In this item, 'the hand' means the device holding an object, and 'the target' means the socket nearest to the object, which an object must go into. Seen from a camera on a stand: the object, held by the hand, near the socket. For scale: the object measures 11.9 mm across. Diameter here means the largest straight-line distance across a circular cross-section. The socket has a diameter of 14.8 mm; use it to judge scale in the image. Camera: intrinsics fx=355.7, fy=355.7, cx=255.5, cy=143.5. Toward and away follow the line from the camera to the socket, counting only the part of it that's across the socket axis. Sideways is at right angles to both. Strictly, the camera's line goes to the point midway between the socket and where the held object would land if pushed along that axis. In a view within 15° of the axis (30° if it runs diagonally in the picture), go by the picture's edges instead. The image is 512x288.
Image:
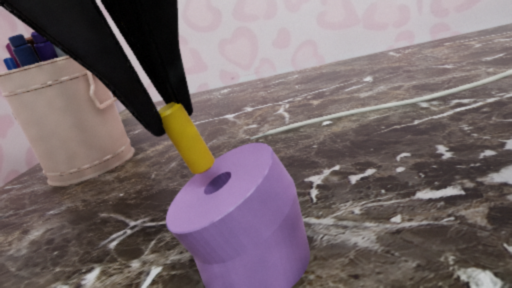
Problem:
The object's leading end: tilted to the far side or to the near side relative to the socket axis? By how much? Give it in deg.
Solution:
Far side, 5°
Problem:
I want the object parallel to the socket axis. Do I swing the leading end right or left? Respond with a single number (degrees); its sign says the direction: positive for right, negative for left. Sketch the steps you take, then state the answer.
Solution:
Leading end at (204,167)
30 mm back along its center line: (169,111)
If it were straight, that would be at (162,114)
The difference has a component of 7.1 px right
At about 2.41 px/mm, that's 7.1 / 2.41 = 2.9 mm
Its tail end leans asin(2.9 / 30) = 6° that way, so its leading end points left
So: 6
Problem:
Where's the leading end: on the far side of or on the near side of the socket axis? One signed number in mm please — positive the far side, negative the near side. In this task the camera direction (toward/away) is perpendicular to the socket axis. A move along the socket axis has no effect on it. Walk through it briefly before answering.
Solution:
Leading end at (204,167), socket at (217,182)
Gap along the axis ≈ 8.2 mm
Pushed straight in, it lands at (214,180)
Its miss has a component of 3.5 px to the far side
Scale that way ≈ 0.82 px/mm
Offset = 3.5 / 0.82 = 4.3 mm
So: 4.3
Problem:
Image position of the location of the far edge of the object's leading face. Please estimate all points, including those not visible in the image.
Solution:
(201,163)
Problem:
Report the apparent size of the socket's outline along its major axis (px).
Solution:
33 px
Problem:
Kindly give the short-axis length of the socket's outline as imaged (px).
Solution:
13 px
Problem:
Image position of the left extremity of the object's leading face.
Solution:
(193,174)
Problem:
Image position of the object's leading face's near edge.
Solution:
(207,171)
